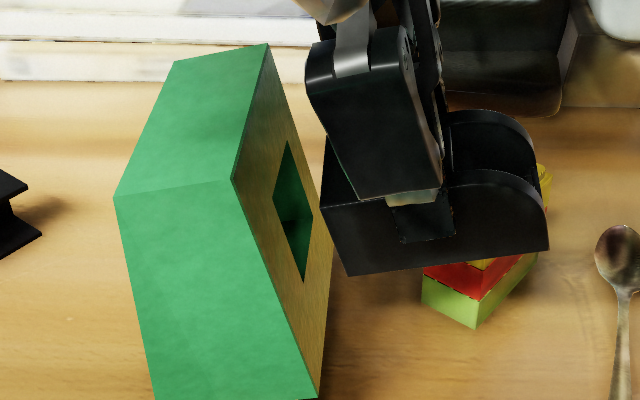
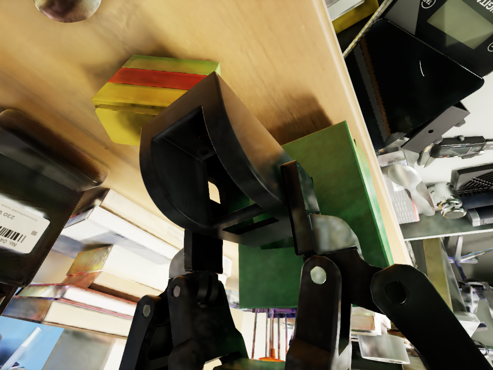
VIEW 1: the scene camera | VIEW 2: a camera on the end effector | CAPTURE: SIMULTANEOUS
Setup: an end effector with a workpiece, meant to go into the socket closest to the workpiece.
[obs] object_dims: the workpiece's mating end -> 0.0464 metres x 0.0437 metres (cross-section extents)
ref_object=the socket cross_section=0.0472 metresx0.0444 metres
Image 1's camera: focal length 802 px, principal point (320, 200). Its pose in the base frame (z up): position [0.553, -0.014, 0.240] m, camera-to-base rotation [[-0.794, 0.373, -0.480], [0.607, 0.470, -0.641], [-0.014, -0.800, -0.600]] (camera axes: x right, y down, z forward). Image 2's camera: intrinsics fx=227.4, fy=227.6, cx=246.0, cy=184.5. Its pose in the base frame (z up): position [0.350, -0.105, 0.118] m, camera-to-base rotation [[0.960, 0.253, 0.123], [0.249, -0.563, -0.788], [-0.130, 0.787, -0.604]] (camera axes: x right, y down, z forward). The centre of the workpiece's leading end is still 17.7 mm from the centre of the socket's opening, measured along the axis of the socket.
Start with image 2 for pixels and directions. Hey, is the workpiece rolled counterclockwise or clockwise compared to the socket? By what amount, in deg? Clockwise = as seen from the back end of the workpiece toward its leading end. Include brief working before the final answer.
Across its leading end, its midline runs from (247, 219) to (307, 192)
Matched to the socket, that would run from (246, 213) to (308, 198)
So it's rolled about 10° counterclockwise
Final answer: counterclockwise, 10°
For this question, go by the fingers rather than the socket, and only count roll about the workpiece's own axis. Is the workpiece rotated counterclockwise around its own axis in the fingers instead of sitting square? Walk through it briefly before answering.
Across its leading end, its midline runs from (247, 219) to (307, 192)
Square in the fingers, that would run from (246, 214) to (308, 197)
So it's rolled about 9° counterclockwise
Final answer: yes
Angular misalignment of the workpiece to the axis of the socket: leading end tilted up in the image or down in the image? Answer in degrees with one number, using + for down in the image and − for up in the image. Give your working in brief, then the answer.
Leading end at (275, 206)
50 mm back along its center line: (228, 174)
If it were straight, that would be at (226, 175)
The difference has a component of 0.3 px up in the image
At about 1.87 px/mm, that's 0.3 / 1.87 = 0.2 mm
Its back end leans asin(0.2 / 50) = 0° that way
Final answer: 0
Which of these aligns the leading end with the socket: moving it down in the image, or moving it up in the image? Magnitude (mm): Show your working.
Leading end at (275, 206), socket at (286, 214)
Gap along the axis ≈ 17.7 mm
Pushed straight in, it lands at (287, 214)
Its miss has a component of 0.3 px up in the image
Scale that way ≈ 1.38 px/mm
Offset = 0.3 / 1.38 = 0.2 mm
Final answer: down, 0.2 mm
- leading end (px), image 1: (335, 204)
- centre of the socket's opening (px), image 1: (294, 208)
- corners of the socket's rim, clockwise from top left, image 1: (285, 133), (313, 217), (304, 285), (272, 199)
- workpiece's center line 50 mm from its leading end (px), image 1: (456, 187)
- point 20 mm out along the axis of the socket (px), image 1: (340, 201)
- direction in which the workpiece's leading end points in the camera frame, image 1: [-0.96, 0.13, 0.23]
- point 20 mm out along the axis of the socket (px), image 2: (272, 206)
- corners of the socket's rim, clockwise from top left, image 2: (257, 192), (312, 175), (324, 243), (260, 253)
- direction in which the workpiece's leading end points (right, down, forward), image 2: [0.54, 0.38, 0.75]
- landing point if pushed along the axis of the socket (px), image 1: (294, 210)
